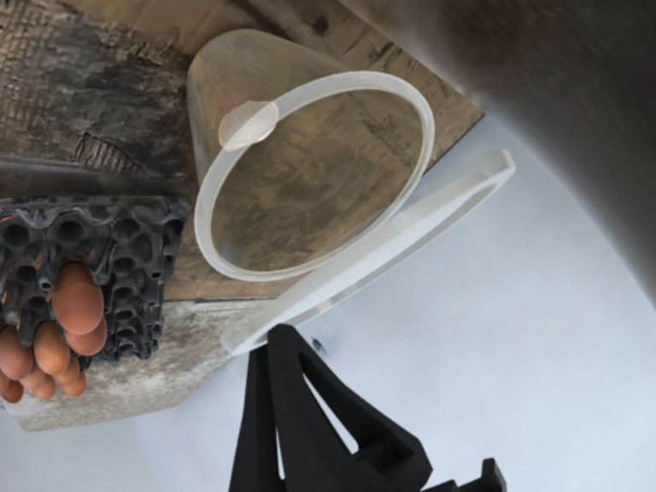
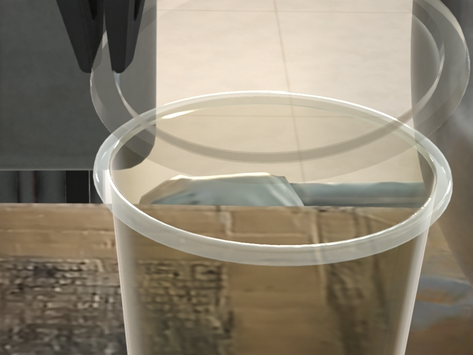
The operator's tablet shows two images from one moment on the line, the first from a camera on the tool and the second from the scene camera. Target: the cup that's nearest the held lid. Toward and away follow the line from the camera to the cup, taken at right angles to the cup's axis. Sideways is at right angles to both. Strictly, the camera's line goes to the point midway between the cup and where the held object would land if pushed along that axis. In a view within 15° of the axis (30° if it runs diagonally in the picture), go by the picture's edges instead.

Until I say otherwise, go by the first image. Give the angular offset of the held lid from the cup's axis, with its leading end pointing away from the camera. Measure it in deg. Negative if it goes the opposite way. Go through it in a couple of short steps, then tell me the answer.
If it were straight, the held lid would be seen about 72° from end-on
It's seen about 84° from end-on
Its rear end leans 84 - 72 = 12° away from the camera, so its leading end points towards the camera
Answer: -12
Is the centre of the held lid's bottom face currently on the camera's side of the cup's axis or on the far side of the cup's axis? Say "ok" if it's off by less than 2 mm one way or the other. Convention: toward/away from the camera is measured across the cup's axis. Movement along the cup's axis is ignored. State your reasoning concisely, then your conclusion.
The first image: leading end at (371, 258), cup at (333, 202)
The second image: leading end at (278, 66), cup at (273, 163)
Let g be the gap along the axis, d the offset away from the first image's camera, and s the offset to the right in the first image
s ≈ -0.7 mm
In the first image it looks 23.4 mm out along the axis: 0.86 g + 0.52 d = 23.4
In the second image it looks 28.9 mm out along the axis: 0.89 g - 0.44 d - 0.11 s = 28.9
Solving: g = 30.1 mm, d = -4.7 mm
Answer: camera's side
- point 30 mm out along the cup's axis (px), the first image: (375, 260)
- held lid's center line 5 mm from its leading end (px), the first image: (379, 270)
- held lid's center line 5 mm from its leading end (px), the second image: (277, 52)
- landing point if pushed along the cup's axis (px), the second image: (274, 156)
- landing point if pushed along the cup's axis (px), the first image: (328, 198)
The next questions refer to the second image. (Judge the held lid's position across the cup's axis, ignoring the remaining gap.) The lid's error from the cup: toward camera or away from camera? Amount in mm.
Away from camera, 4.5 mm.
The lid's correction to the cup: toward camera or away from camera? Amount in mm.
Toward camera, 4.5 mm.
